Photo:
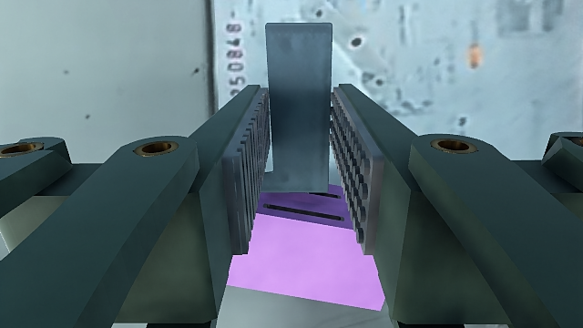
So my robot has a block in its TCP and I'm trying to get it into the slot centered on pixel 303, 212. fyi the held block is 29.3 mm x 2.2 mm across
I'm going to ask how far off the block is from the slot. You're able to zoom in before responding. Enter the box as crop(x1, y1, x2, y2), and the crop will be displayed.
crop(90, 0, 370, 280)
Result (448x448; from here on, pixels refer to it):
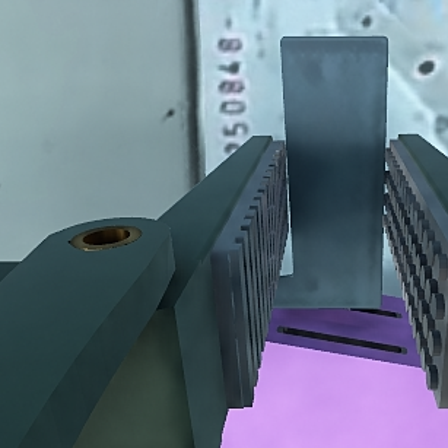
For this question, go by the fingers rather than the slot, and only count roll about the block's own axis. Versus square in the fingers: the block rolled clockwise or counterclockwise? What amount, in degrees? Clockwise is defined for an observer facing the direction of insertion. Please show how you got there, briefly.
Across its leading end, its midline runs from [271, 307] to [379, 309]
Square in the fingers, that would run from [271, 307] to [380, 309]
So it's rolled about 0°
So: 0°
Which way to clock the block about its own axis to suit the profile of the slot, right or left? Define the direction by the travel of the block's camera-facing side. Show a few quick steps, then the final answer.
Across its leading end, its midline runs from [271, 307] to [379, 309]
Matched to the slot, that would run from [271, 306] to [380, 311]
So it's rolled about 3° right
So: Left
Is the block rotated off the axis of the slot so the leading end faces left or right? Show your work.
Leading end at [325, 308]
50 mm back along its center line: [330, 109]
If it were straight, that would be at [362, 112]
The difference has a component of 31.5 px left
At about 4.51 px/mm, that's 31.5 / 4.51 = 7.0 mm
Its tail end leans asin(7.0 / 50) = 8° that way, so its leading end points right
So: Right
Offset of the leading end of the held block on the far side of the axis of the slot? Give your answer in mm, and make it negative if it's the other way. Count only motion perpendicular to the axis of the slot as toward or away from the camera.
6.9
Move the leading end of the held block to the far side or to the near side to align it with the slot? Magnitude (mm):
Near side, 6.9 mm
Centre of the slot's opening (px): [342, 340]
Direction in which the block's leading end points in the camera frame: [-0.02, 0.92, 0.40]
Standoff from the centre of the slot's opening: 4.1 mm
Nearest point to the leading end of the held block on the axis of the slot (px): [345, 326]
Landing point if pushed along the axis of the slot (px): [323, 321]
